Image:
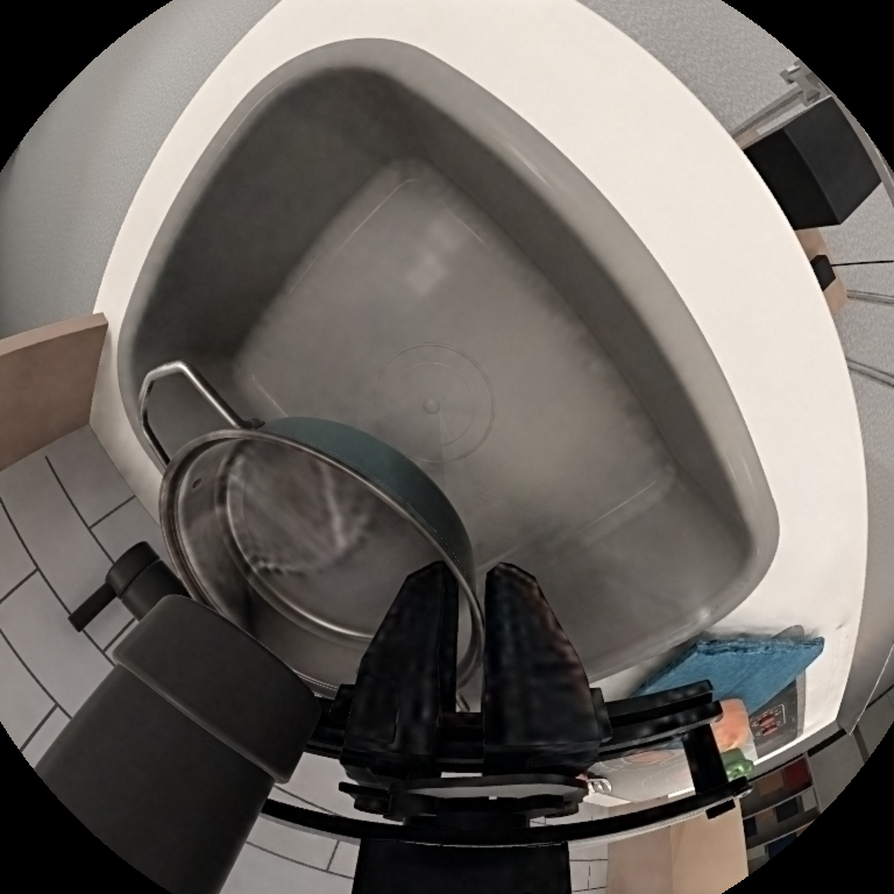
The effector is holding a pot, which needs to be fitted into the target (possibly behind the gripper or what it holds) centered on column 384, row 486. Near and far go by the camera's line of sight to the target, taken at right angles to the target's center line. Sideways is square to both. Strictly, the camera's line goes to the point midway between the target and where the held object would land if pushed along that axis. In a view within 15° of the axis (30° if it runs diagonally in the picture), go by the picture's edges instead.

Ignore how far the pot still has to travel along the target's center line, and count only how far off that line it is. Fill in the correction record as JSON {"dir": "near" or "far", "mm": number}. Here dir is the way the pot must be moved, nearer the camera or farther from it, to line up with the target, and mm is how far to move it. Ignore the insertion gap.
{"dir": "near", "mm": 27.4}
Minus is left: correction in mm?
1.4 mm
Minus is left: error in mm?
-1.4 mm
